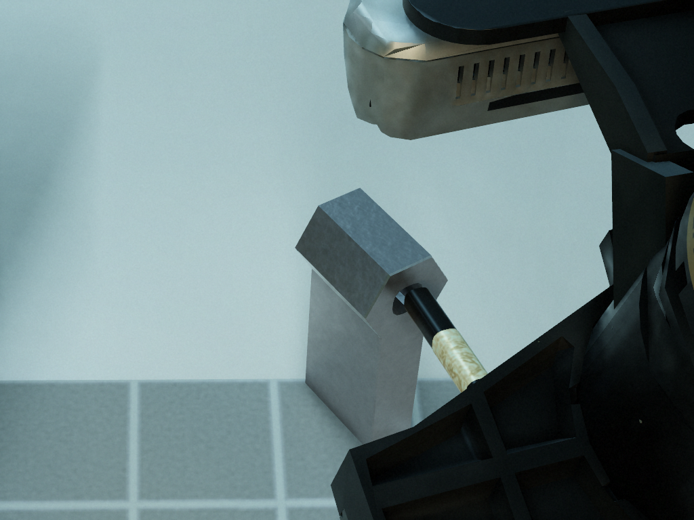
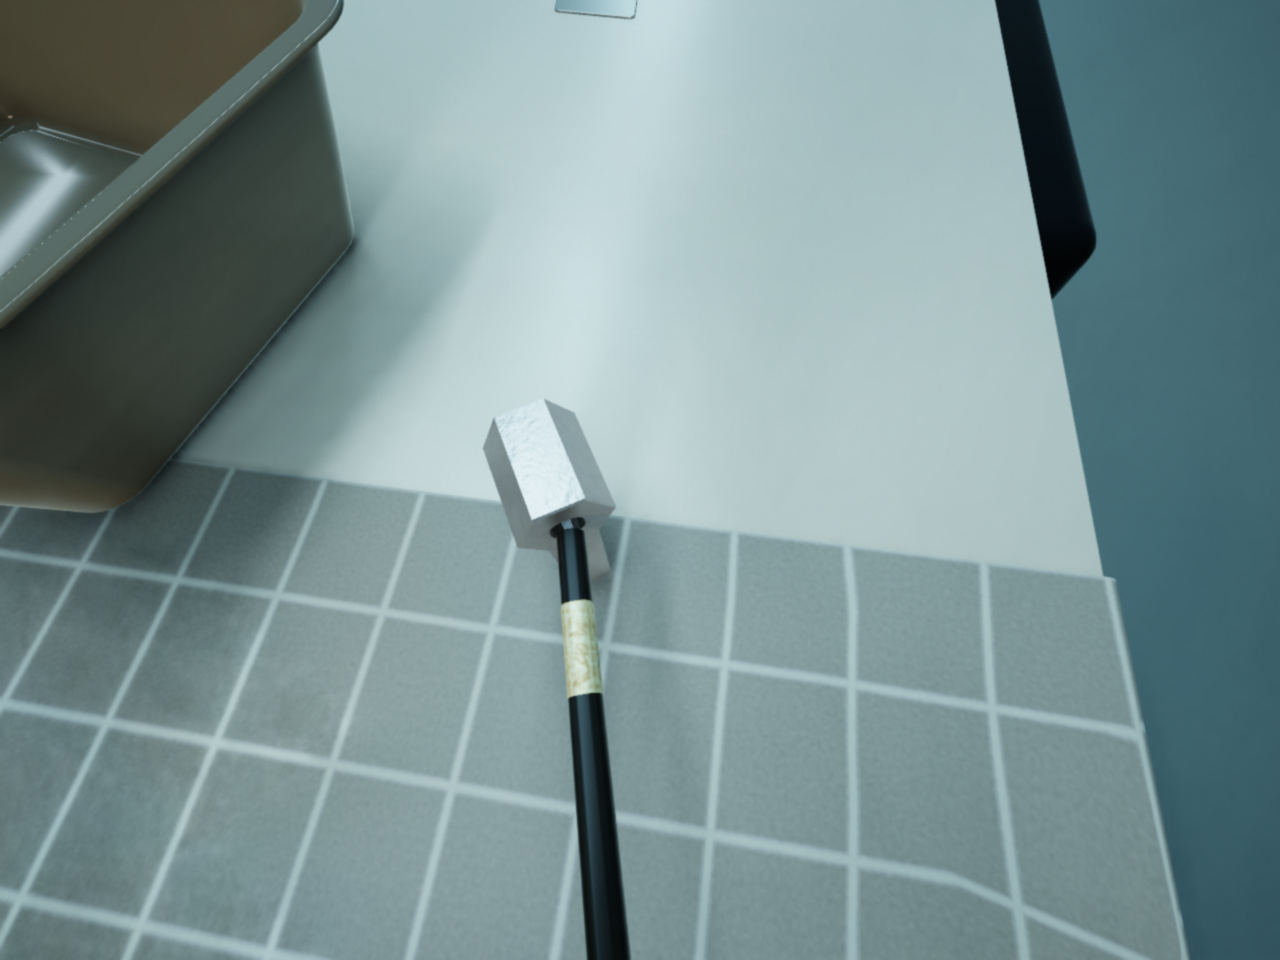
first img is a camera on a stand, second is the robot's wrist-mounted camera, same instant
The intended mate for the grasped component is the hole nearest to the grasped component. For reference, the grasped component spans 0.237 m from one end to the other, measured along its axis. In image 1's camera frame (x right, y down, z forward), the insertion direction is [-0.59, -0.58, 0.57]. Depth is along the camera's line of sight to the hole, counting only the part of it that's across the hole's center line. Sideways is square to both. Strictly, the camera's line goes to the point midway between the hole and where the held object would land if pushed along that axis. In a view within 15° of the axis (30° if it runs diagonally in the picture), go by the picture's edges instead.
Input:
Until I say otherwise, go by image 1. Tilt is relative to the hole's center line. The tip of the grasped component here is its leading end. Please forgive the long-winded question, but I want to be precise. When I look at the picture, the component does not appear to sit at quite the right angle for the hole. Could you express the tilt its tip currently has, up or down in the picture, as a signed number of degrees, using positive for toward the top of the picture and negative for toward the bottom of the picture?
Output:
+8°
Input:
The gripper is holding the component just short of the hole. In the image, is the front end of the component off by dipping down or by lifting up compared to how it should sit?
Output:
up
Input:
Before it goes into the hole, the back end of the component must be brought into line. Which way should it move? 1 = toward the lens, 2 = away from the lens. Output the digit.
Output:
2
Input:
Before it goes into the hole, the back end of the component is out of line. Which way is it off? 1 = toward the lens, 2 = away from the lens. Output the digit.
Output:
1
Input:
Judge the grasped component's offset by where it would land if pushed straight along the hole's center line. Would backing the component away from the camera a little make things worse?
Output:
No
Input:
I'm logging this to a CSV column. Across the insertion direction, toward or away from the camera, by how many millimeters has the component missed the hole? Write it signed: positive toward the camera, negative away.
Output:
2.1
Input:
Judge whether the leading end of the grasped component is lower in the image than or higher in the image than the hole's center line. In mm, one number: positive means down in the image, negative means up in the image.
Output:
-1.8
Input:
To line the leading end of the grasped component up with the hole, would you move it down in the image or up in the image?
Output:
Down
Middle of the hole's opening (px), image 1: [407, 299]
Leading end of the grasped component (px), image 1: [415, 297]
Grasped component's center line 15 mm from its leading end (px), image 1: [439, 331]
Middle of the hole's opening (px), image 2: [567, 527]
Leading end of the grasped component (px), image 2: [570, 533]
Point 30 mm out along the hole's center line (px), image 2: [611, 637]
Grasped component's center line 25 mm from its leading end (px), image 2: [579, 631]
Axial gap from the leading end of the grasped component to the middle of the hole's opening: 2.9 mm
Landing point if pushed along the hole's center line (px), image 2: [567, 523]
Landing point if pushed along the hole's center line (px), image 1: [409, 291]
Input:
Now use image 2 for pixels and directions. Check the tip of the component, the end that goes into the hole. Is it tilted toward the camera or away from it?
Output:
Away from it
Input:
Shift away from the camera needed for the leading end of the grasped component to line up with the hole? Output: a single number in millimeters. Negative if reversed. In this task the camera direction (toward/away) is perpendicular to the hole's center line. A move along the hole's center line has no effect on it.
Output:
2.8
